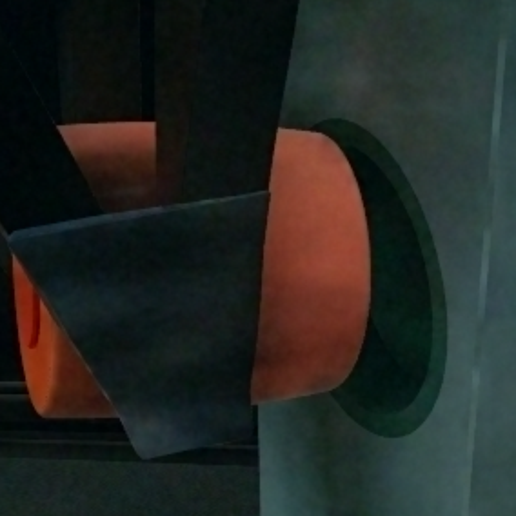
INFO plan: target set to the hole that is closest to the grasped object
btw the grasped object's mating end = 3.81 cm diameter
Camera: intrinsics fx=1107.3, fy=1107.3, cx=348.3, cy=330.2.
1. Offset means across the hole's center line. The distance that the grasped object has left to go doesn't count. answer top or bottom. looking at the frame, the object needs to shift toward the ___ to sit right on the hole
bottom
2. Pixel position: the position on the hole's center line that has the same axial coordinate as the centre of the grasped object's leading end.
(306, 293)
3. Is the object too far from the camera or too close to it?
Too close to the camera, by 7 mm.
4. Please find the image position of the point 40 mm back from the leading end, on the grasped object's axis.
(26, 274)
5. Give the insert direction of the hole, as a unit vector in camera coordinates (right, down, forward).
[0.86, -0.22, 0.45]
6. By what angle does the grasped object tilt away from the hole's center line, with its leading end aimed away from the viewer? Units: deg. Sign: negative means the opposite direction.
-4
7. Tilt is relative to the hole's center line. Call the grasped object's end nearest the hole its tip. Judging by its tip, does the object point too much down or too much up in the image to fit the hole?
down
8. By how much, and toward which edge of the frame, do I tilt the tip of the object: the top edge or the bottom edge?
10° toward the top edge
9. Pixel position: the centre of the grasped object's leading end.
(319, 263)
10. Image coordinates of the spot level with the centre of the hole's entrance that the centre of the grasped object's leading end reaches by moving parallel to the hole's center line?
(369, 251)
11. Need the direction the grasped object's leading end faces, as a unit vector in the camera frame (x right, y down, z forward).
[0.92, -0.06, 0.39]
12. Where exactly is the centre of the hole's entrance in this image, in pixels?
(354, 281)
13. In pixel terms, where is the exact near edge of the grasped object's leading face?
(372, 247)
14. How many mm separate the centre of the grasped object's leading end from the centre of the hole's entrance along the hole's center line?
8 mm
